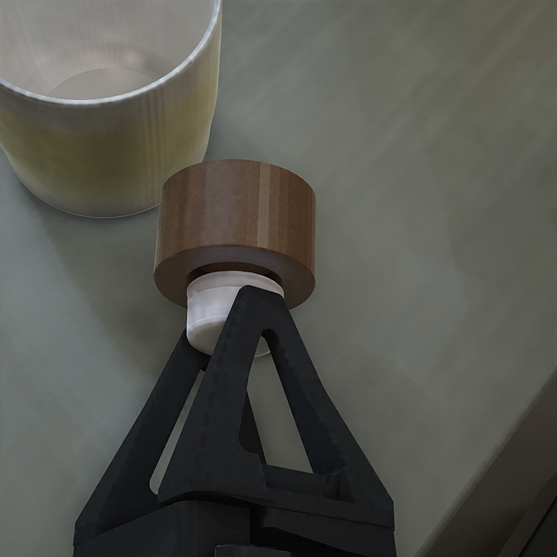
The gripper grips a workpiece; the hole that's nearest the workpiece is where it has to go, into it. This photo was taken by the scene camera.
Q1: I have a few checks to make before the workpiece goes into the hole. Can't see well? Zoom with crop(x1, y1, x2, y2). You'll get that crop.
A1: crop(140, 200, 310, 370)
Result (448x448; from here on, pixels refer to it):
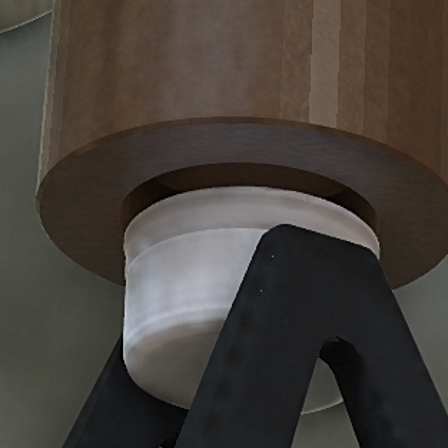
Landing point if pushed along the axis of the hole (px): (253, 222)
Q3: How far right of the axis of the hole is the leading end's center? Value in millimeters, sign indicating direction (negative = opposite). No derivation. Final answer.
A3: 0.5
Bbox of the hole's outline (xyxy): [118, 162, 378, 278]
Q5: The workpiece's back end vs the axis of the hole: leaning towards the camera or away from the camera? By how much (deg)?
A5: 0°
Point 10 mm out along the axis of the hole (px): (245, 296)
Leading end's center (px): (252, 243)
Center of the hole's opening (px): (249, 222)
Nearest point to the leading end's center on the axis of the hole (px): (248, 244)
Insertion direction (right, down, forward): [0.03, -0.89, 0.45]
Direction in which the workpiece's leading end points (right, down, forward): [0.03, -0.89, 0.45]
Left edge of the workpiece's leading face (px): (124, 237)
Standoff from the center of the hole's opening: 2.9 mm
